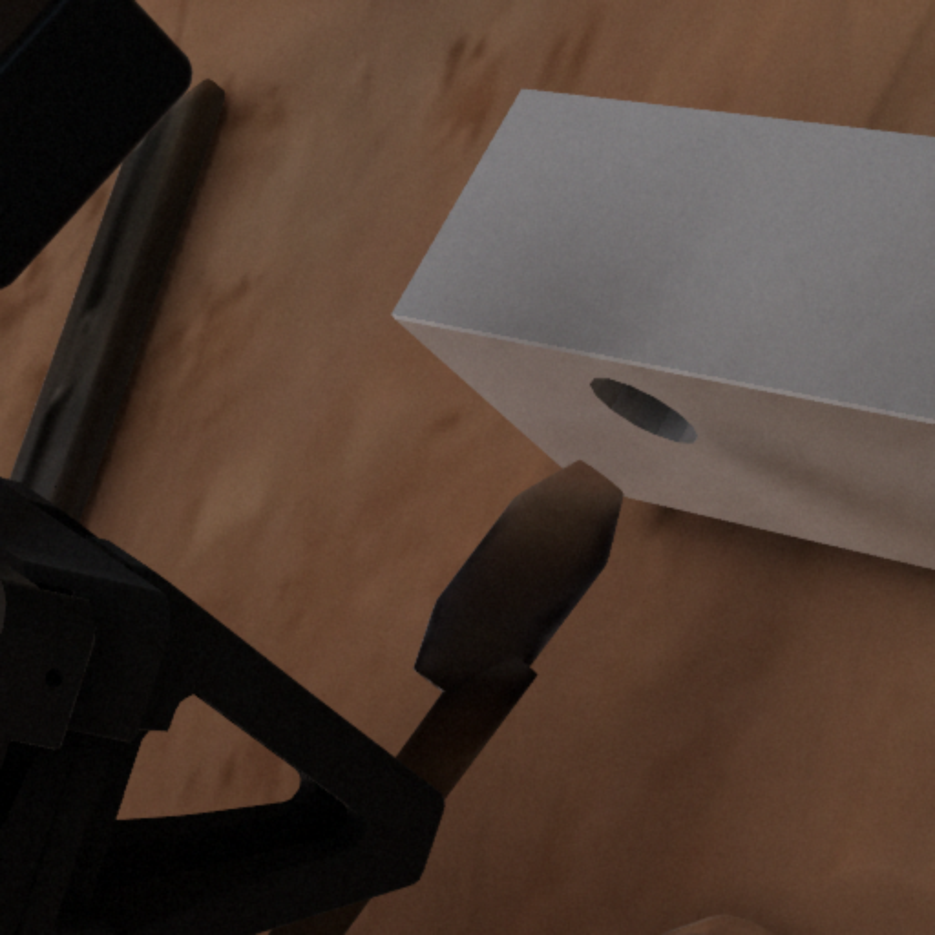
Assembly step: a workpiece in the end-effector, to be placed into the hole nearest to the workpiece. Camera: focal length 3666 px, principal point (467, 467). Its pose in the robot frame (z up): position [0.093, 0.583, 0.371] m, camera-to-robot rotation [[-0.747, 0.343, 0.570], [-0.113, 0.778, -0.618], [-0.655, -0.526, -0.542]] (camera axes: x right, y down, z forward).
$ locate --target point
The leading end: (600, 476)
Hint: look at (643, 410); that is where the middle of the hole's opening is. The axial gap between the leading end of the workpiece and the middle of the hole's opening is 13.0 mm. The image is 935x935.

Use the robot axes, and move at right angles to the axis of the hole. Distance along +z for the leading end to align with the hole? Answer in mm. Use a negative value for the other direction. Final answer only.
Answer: -1.5

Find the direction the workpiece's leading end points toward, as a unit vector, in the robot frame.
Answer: [-0.66, -0.75, -0.02]

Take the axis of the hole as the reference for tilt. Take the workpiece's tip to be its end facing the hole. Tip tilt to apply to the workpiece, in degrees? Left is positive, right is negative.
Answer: +7.4°

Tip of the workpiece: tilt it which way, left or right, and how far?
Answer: 7.4° to the left

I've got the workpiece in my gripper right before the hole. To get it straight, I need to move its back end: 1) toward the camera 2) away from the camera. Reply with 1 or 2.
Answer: 1

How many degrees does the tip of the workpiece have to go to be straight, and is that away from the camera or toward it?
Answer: 8.3°, away from the camera

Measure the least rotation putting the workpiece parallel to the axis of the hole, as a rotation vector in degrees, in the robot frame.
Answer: [-1, 1, 11]

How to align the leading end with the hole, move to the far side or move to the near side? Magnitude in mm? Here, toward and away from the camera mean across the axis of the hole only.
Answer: 1.3 mm to the far side

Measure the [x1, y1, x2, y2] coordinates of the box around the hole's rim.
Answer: [590, 378, 697, 443]

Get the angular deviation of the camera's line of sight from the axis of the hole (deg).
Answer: 73.9

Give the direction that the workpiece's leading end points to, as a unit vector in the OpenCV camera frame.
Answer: [0.59, -0.80, 0.09]

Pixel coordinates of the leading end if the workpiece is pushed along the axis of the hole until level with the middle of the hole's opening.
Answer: (640, 406)
